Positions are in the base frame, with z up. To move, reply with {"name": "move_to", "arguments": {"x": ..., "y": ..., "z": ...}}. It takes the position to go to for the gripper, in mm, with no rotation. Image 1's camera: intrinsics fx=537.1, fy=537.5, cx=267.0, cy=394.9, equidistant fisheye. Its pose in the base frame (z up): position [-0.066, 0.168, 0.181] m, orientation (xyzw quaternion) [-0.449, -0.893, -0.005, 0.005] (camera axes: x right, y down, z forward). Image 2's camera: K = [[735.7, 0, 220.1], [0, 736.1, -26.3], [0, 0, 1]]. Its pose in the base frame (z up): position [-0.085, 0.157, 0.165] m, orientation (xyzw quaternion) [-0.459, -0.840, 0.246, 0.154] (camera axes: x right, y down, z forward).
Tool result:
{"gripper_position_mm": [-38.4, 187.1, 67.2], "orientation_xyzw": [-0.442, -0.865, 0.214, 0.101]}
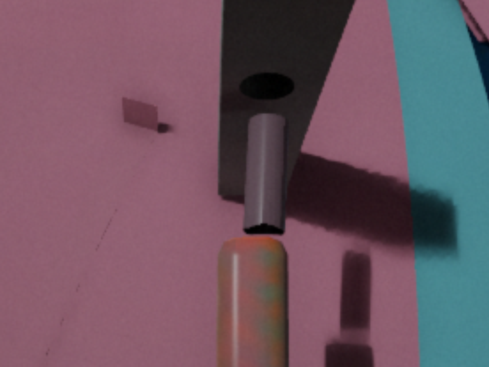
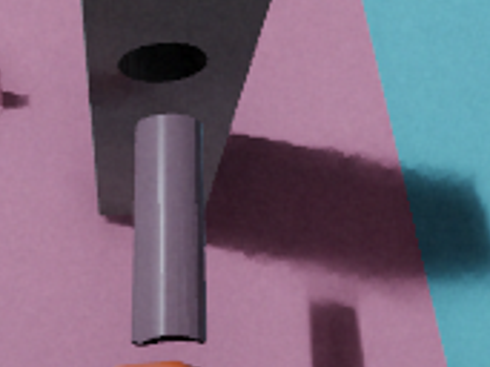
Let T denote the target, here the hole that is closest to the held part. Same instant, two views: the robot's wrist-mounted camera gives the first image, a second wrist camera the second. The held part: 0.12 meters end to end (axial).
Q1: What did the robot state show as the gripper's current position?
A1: [-38.4, 187.1, 67.2]

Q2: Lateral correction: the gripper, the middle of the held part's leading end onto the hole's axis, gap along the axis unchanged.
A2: {"name": "move_to", "arguments": {"x": -38.3, "y": 186.9, "z": 69.8}}
